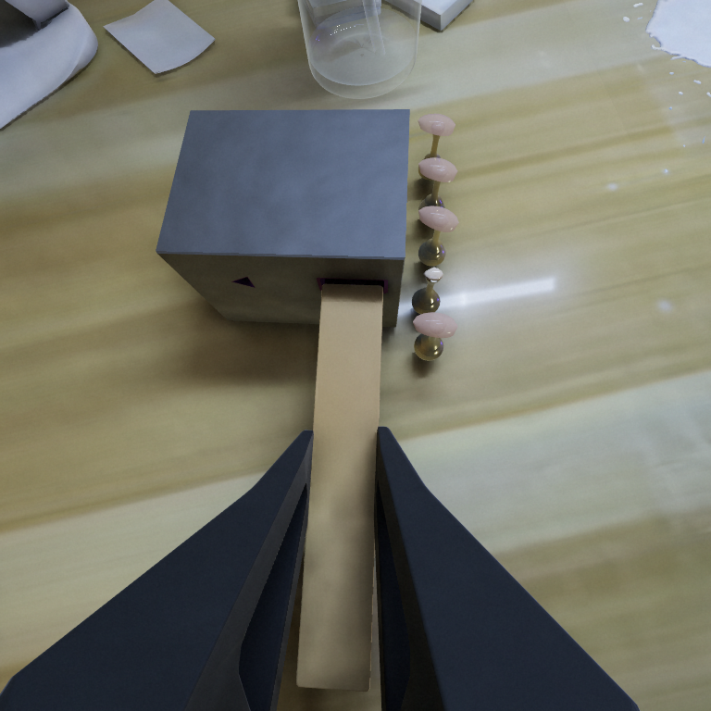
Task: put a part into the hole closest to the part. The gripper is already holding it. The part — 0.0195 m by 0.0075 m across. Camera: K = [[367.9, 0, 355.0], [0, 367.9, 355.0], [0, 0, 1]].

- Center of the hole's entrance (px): (352, 285)
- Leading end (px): (353, 288)
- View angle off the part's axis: 69°
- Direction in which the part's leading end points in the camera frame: [0.05, -0.98, 0.19]
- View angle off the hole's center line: 63°
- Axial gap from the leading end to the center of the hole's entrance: 1 mm
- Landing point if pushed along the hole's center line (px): (353, 285)
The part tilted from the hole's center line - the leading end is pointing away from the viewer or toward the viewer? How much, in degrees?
Toward, 5°
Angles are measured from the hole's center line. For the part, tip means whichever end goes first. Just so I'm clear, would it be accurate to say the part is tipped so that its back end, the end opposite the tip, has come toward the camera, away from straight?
No
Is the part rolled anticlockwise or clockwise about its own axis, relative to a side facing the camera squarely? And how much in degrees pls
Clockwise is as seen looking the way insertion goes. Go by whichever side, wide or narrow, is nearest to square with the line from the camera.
Anticlockwise, 3°
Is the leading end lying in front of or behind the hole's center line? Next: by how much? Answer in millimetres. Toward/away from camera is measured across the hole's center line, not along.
0 mm
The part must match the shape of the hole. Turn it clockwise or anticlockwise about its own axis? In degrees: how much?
Anticlockwise, 2°
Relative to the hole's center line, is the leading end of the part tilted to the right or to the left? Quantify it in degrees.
Left, 1°
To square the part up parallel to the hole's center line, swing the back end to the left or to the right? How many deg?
Left, 1°
